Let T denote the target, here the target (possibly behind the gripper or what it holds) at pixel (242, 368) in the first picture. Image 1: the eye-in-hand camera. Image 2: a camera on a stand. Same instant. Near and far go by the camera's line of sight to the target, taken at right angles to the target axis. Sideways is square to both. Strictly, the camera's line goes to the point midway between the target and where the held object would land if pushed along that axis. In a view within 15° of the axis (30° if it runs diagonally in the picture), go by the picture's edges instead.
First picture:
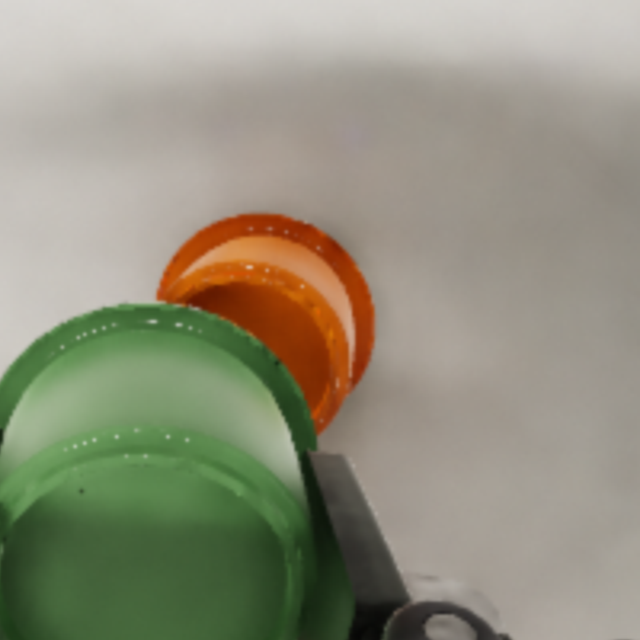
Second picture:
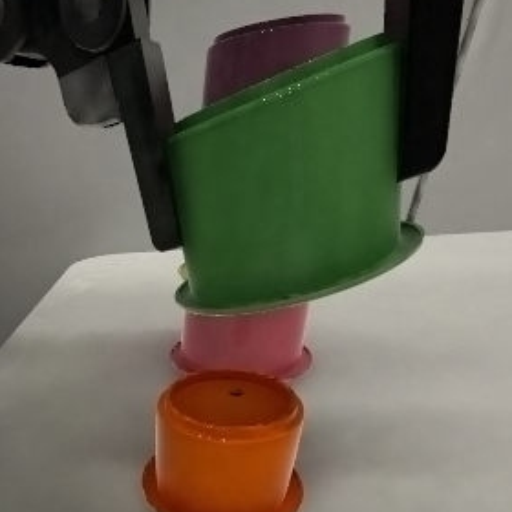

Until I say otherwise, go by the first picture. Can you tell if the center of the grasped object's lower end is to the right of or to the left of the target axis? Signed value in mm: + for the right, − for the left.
-6.6
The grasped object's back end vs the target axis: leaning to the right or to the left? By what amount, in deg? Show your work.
Leading end at [147, 465]
30 mm back along its center line: [143, 569]
If it were straight, that would be at [86, 567]
The difference has a component of 51.4 px to the right
At about 7.76 px/mm, that's 51.4 / 7.76 = 6.6 mm
Its back end leans asin(6.6 / 30) = 13° that way, so its leading end points to the left
Answer: right, 13°
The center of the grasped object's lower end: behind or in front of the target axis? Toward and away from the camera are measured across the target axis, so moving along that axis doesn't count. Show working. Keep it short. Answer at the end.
The first picture: leading end at [147, 465], target at [242, 368]
The second picture: leading end at [285, 271], target at [229, 395]
Let g be the gap along the axis, d the offset away from the first picture's camera, and s the offset to the right in the first picture
s ≈ -6.6 mm
In the first picture it looks 20.6 mm out along the axis: 0.36 g + 0.93 d + 0.06 s = 20.6
In the second picture it looks 31.0 mm out along the axis: 0.89 g + 0.43 d + 0.17 s = 31.0
Solving: g = 31.0 mm, d = 10.6 mm
Answer: behind
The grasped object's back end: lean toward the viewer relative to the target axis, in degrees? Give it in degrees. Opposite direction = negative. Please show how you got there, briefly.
Leading end at [147, 465]
30 mm back along its center line: [143, 569]
If it were straight, that would be at [86, 567]
The difference has a component of 20.6 px toward the viewer
At about 6.06 px/mm, that's 20.6 / 6.06 = 3.4 mm
Its back end leans asin(3.4 / 30) = 7° that way, so its leading end points away from the viewer
Answer: 7
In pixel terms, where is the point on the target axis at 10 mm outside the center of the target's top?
[234, 386]
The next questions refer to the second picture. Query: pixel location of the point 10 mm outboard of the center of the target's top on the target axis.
[232, 362]
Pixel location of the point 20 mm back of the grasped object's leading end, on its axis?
[277, 179]
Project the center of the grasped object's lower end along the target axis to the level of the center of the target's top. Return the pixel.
[266, 385]
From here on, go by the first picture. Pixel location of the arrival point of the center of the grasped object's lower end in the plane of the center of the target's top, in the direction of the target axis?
[189, 395]
